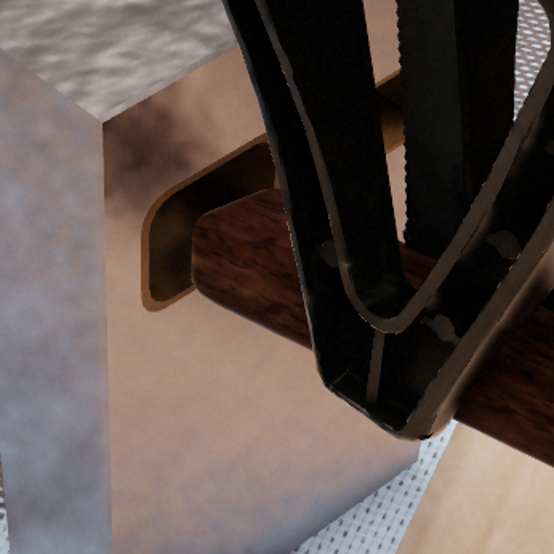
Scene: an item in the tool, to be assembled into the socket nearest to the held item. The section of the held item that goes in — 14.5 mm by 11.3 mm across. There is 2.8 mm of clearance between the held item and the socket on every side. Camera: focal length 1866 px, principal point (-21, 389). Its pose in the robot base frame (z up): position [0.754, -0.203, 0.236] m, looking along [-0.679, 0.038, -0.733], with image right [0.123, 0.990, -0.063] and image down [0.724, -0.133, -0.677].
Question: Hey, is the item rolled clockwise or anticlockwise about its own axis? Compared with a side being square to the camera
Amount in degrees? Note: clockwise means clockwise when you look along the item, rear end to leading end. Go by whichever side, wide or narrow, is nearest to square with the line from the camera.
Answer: Anticlockwise, 35°
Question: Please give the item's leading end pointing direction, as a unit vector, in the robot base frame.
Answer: [-0.82, -0.54, -0.20]
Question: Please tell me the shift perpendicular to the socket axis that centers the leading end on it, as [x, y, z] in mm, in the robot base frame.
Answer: [-1.0, 1.8, -2.5]
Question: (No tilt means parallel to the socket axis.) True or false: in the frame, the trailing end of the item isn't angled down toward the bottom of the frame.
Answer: True
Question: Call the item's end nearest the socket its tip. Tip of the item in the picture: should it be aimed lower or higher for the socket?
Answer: higher
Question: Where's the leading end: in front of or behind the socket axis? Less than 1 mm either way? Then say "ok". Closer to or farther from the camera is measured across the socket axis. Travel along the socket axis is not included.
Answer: In front
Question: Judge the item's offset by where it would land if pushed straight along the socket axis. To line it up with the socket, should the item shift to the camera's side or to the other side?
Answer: the other side
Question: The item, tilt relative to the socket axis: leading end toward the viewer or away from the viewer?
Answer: Away
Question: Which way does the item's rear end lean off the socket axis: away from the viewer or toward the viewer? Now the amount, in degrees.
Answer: Toward, 8°
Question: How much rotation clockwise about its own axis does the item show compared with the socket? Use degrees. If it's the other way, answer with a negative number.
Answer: 12
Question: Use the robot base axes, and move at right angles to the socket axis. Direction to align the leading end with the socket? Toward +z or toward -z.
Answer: -z
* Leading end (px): (229, 236)
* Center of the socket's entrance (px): (212, 222)
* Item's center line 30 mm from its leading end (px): (430, 330)
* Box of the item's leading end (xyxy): [185, 185, 272, 287]
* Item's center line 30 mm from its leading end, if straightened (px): (420, 377)
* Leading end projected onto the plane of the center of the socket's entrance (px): (200, 215)
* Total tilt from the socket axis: 12°
